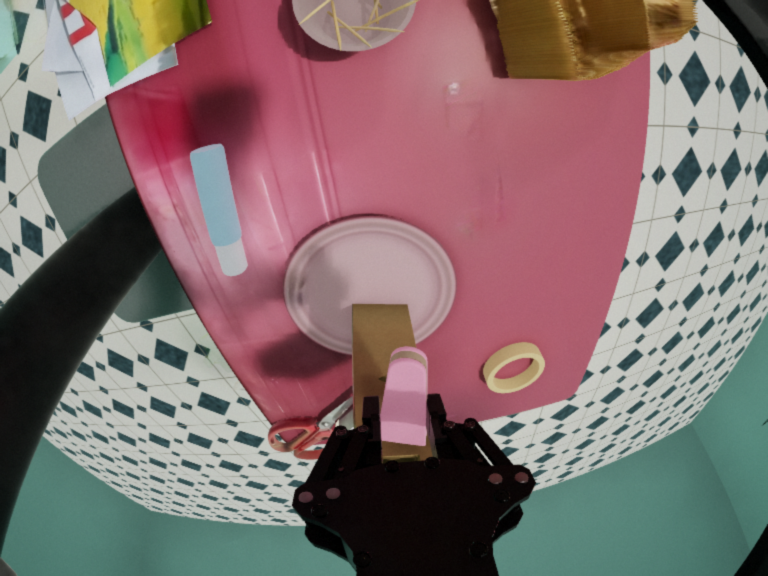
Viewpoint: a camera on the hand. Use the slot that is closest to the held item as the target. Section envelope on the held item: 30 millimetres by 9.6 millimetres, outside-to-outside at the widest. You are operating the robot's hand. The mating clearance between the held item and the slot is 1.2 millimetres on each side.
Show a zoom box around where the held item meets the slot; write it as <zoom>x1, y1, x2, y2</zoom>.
<zoom>330, 320, 510, 500</zoom>
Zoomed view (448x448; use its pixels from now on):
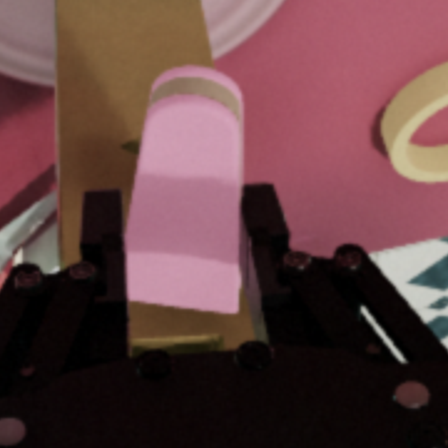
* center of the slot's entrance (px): [161, 358]
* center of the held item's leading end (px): [178, 291]
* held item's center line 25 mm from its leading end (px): [184, 243]
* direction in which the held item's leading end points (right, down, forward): [-0.01, 0.78, 0.62]
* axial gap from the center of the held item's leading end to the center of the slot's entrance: 0.011 m
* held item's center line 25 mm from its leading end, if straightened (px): [191, 239]
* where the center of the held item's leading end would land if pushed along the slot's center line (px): [173, 309]
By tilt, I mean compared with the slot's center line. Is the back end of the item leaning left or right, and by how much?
Left, 3°
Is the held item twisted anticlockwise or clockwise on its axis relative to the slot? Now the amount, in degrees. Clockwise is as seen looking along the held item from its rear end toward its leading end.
14 deg clockwise
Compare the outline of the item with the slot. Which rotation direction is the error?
Clockwise
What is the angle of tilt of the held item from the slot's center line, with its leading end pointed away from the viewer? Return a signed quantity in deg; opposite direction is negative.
3
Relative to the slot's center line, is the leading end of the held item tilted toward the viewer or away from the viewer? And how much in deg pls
3 deg away
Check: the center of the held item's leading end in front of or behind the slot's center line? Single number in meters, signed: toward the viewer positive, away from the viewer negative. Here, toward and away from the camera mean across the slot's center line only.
-0.015
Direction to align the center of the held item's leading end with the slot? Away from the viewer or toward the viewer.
toward
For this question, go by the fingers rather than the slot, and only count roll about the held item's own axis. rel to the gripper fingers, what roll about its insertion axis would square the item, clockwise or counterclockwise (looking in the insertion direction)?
counterclockwise
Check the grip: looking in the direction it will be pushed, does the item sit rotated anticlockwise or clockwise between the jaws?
It sits rotated clockwise between the jaws.
